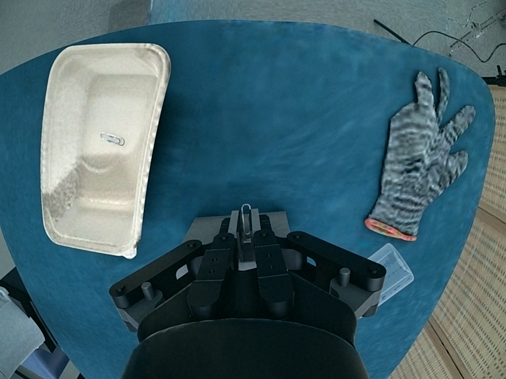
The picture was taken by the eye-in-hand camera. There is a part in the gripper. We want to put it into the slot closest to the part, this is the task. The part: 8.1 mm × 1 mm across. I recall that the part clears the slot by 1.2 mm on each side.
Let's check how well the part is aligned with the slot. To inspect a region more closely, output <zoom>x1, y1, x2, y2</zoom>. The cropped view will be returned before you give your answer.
<zoom>190, 180, 290, 280</zoom>
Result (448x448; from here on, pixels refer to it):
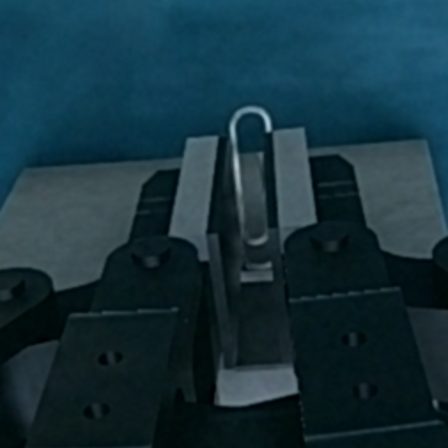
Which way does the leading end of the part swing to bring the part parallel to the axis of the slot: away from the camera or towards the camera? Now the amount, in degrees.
1.2° away
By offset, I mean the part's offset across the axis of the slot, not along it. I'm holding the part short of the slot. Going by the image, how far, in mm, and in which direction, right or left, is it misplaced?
2 mm, right
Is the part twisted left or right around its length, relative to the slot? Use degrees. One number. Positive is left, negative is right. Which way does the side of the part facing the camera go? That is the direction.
-17.1
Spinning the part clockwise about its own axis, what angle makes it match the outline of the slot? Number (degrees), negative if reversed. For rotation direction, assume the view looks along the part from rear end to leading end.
17.1
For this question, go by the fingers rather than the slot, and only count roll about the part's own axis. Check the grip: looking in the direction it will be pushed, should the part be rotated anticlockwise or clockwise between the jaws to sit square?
It should be rotated clockwise between the jaws.
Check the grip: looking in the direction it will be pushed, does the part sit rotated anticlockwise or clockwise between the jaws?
It sits rotated anticlockwise between the jaws.
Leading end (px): (263,269)
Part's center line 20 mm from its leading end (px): (251,163)
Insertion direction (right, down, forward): [0.10, 0.94, 0.32]
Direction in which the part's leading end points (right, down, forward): [0.09, 0.95, 0.30]
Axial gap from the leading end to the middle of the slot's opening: 1 mm
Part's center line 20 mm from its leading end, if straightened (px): (250,164)
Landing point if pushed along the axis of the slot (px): (263,274)
